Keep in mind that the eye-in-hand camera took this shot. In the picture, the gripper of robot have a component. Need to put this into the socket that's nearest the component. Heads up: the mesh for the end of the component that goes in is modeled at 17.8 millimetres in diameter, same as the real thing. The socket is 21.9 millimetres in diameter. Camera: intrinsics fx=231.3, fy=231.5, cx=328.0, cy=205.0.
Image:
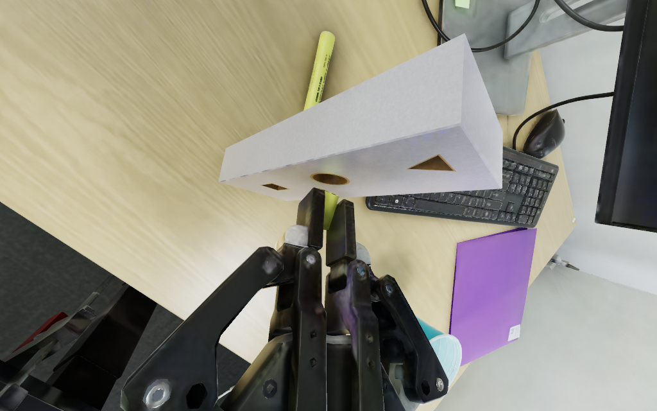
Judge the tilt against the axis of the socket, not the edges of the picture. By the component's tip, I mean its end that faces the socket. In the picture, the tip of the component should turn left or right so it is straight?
left

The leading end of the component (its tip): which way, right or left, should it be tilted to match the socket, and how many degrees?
Left, 14°

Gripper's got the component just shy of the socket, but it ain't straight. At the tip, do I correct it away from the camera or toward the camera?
Away
